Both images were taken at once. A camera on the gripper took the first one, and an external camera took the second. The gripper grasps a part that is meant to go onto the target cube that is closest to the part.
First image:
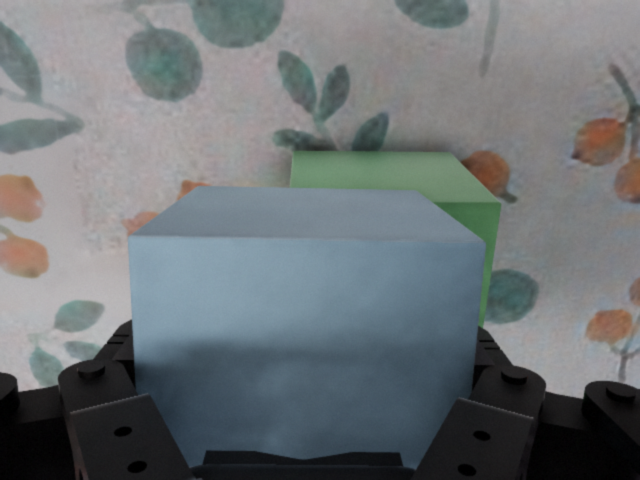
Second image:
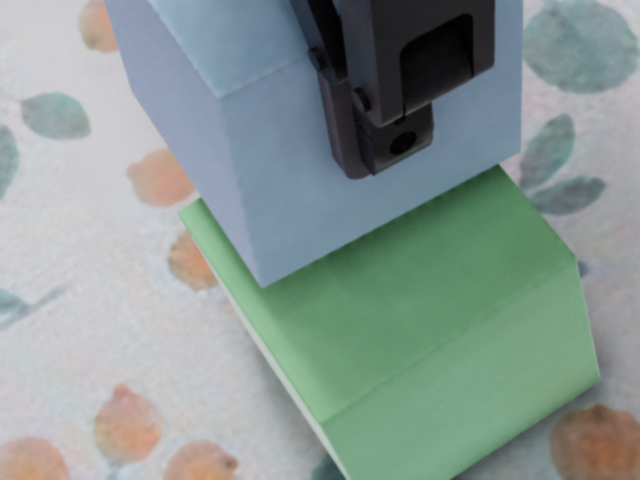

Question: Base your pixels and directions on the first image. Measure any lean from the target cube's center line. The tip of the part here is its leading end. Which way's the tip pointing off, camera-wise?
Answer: Away from the camera.
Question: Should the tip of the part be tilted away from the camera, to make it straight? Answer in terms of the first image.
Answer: No
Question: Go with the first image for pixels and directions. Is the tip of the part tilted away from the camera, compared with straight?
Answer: Yes
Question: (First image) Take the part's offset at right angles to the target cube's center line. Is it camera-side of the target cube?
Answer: Yes.
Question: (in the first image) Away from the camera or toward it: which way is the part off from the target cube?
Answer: toward
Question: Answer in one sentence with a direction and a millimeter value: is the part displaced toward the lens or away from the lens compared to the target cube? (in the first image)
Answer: It is displaced 10.6 mm toward the lens.
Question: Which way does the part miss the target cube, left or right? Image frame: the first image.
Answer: left
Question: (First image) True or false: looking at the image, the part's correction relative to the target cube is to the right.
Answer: True
